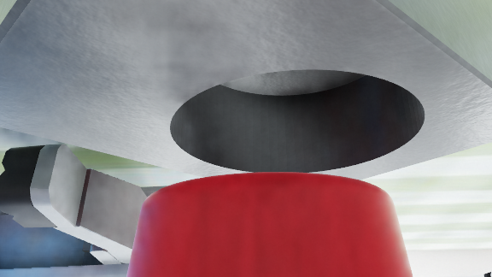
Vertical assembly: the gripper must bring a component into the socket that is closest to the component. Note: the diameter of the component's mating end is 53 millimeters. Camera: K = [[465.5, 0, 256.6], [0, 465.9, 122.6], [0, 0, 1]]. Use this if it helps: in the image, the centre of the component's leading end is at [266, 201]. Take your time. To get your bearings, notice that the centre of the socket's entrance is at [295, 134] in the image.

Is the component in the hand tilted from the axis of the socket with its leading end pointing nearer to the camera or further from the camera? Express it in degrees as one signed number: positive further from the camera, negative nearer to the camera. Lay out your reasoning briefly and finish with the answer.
If it were straight, the component would be seen about 75° from end-on
It's seen about 78° from end-on
Its tail end leans 78 - 75 = 3° further from the camera, so its leading end points nearer to the camera
Final answer: -3
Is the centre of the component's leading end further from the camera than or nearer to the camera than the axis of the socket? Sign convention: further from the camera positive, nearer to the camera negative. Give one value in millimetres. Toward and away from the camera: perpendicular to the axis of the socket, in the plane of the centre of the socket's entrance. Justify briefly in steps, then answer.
Leading end at [266, 201], socket at [295, 134]
Gap along the axis ≈ 16.4 mm
Pushed straight in, it lands at [264, 124]
Its miss has a component of 10.5 px nearer to the camera
Scale that way ≈ 1.88 px/mm
Offset = 10.5 / 1.88 = 5.6 mm
Final answer: -5.6
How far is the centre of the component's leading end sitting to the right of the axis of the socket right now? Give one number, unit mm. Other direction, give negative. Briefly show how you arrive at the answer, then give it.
Leading end at [266, 201], socket at [295, 134]
Gap along the axis ≈ 16.4 mm
Pushed straight in, it lands at [264, 124]
Its miss has a component of 30.2 px to the left
Scale that way ≈ 4.67 px/mm
Offset = 30.2 / 4.67 = 6.5 mm
Final answer: -6.5
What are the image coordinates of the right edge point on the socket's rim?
[420, 128]
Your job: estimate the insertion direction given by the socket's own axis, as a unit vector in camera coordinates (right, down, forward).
[-0.02, -0.91, 0.42]
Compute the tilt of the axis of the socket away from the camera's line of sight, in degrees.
67
